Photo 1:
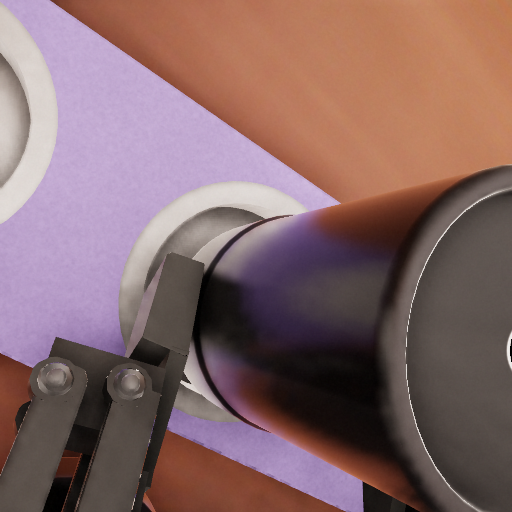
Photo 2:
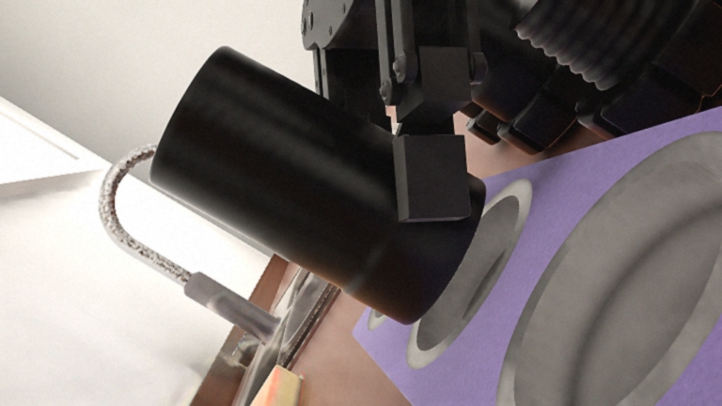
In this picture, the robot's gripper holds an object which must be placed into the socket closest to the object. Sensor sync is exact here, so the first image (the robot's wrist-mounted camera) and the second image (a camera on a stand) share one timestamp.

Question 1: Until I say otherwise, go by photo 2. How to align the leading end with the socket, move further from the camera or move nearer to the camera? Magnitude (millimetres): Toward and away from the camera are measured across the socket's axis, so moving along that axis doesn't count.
Nearer, 4.4 mm
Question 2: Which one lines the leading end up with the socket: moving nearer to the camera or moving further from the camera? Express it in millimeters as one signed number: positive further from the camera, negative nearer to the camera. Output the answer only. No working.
-4.4
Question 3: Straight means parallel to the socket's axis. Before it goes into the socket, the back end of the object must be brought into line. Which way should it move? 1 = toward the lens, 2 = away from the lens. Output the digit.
2
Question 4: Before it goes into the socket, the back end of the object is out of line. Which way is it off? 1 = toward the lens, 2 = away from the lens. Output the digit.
1
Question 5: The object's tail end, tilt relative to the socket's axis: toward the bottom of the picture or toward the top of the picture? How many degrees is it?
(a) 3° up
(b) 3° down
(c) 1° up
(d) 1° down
b
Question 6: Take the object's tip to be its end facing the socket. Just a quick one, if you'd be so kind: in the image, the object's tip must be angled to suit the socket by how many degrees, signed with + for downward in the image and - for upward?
+3°
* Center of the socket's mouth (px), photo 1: [240, 301]
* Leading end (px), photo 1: [263, 319]
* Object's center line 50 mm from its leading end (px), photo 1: [398, 334]
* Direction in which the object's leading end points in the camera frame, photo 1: [-0.38, 0.06, 0.92]
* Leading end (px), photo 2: [442, 252]
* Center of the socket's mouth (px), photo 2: [465, 271]
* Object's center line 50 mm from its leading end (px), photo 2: [275, 161]
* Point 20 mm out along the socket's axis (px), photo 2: [400, 231]
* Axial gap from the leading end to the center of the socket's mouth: 6.8 mm
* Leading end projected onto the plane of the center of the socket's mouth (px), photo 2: [464, 265]
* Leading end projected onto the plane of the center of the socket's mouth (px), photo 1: [252, 315]
